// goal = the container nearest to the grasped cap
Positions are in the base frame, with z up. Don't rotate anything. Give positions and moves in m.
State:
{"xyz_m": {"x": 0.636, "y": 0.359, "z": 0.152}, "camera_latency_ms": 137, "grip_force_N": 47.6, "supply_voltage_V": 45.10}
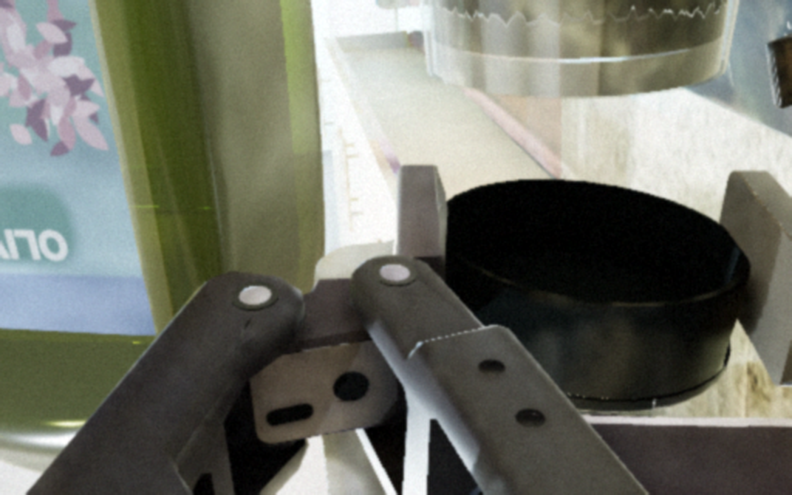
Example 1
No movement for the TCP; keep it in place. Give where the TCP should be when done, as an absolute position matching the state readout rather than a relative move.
{"x": 0.636, "y": 0.359, "z": 0.152}
